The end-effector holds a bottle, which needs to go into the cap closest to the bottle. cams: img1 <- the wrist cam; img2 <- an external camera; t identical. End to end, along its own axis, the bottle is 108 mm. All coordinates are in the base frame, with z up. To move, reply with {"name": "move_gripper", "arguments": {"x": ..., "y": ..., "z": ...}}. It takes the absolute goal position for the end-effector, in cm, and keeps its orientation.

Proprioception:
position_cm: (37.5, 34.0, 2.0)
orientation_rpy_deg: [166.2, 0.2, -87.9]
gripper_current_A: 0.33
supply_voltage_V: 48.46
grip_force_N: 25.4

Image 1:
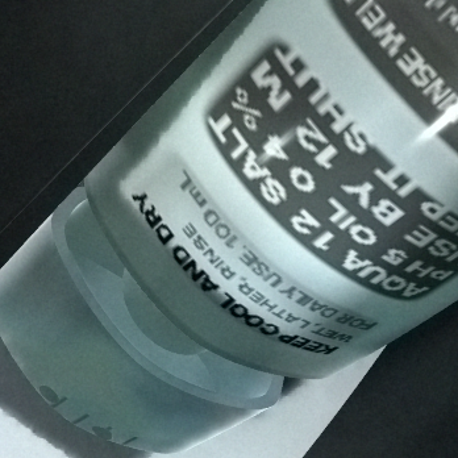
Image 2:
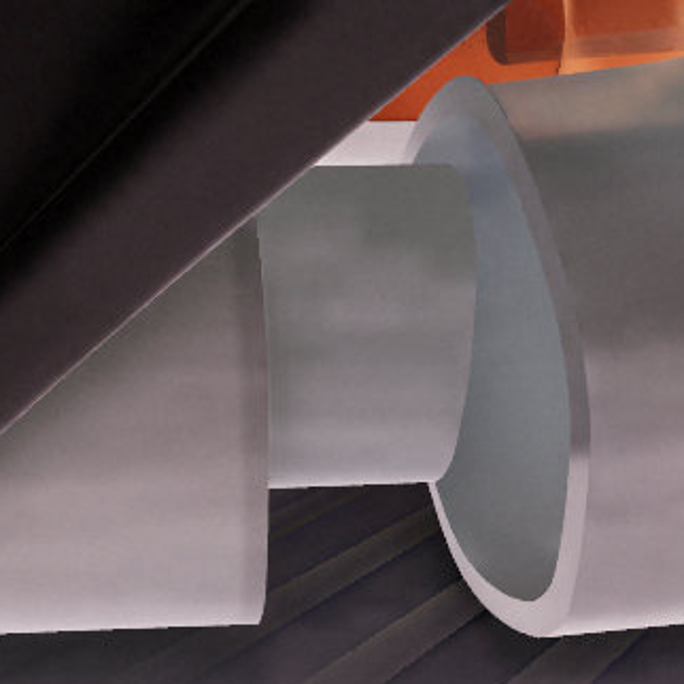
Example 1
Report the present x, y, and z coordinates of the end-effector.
(37.5, 34.0, 2.0)
